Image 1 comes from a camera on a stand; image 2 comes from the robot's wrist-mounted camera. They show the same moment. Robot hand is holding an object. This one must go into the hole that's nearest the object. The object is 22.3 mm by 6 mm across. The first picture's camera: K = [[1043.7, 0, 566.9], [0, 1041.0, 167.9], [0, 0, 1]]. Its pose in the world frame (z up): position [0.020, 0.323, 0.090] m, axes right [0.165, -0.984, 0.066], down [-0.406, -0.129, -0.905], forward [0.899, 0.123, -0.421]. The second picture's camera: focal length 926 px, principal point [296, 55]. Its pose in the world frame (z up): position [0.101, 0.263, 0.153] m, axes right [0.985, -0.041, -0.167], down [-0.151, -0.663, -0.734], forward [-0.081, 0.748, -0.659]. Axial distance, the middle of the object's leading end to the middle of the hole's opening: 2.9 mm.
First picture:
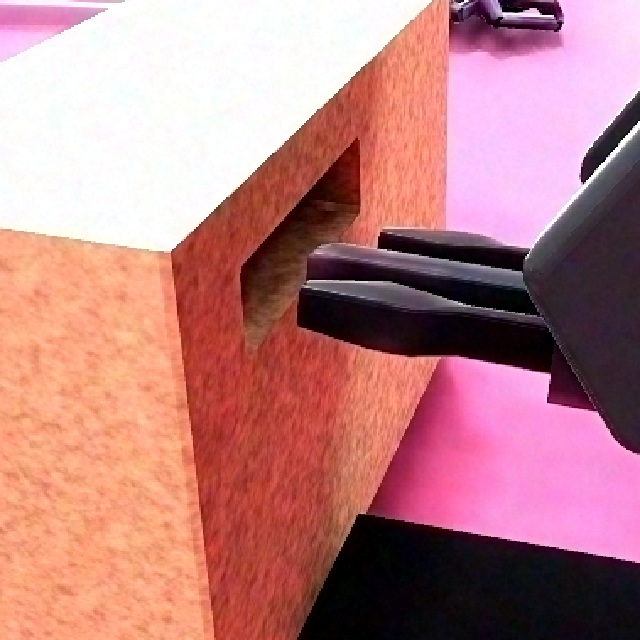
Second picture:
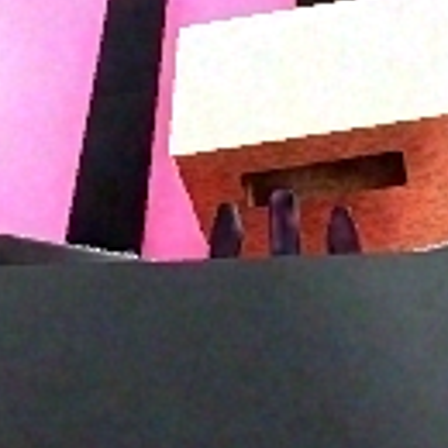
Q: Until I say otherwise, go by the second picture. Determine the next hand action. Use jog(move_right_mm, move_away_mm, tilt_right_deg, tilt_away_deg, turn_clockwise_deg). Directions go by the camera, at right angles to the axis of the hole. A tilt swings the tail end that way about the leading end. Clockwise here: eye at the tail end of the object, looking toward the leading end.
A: jog(6.1, 0.3, 0, -1, -15)
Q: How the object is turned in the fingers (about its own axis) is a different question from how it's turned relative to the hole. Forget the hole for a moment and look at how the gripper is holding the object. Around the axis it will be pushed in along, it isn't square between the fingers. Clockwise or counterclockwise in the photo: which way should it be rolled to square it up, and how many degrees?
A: counterclockwise, 6 degrees
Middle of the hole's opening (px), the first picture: [309, 236]
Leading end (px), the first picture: [314, 266]
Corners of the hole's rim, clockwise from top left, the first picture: [358, 134], [360, 212], [247, 362], [239, 268]
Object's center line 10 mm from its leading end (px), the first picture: [441, 287]
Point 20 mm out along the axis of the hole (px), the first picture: [548, 270]
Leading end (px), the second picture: [283, 196]
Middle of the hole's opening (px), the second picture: [324, 179]
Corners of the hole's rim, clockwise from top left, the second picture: [238, 174], [402, 149], [407, 184], [249, 208]
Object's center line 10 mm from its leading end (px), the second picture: [285, 253]
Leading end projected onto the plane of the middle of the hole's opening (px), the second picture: [282, 181]
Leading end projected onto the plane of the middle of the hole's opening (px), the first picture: [277, 260]
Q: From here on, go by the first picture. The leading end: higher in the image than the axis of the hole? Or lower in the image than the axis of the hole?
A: Lower
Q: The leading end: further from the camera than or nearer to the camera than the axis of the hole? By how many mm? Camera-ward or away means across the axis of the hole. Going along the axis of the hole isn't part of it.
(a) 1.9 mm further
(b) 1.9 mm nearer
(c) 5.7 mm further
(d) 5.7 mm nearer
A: d
